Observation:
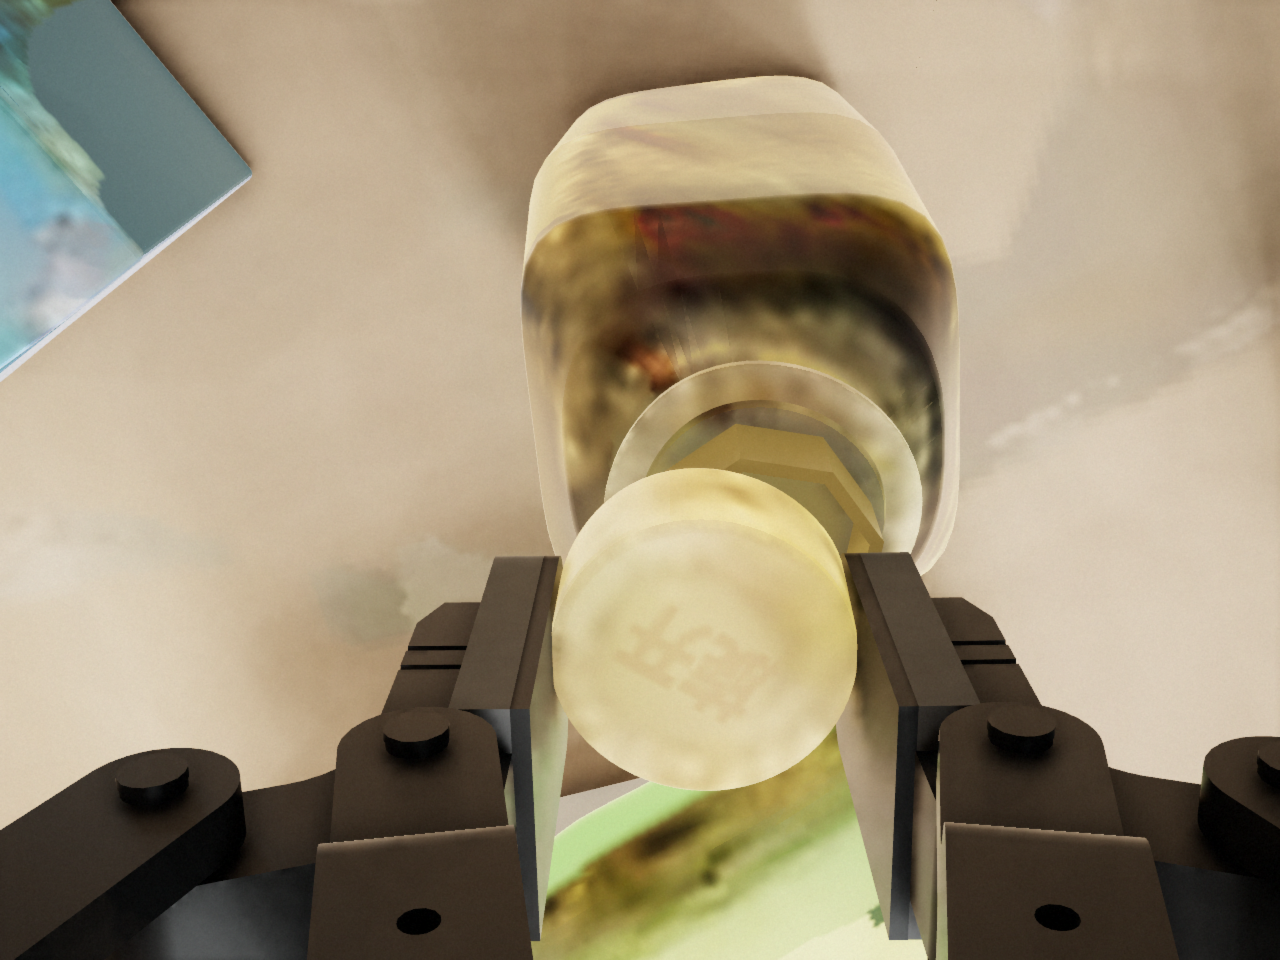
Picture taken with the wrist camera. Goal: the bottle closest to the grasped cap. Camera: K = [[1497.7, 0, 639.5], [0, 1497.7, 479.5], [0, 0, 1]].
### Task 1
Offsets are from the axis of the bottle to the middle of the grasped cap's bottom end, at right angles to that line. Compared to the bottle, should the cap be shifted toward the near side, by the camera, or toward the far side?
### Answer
Toward the near side, 1.9 mm.

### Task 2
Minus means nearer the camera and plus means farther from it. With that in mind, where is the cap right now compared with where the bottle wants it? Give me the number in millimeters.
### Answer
+1.9 mm

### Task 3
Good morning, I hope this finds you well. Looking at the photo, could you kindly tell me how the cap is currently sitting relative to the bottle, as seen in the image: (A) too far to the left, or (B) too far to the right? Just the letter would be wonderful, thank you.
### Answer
A

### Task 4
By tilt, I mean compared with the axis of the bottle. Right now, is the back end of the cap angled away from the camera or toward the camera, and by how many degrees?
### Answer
Toward the camera, 4 degrees

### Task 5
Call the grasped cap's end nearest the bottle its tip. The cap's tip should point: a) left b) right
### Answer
b
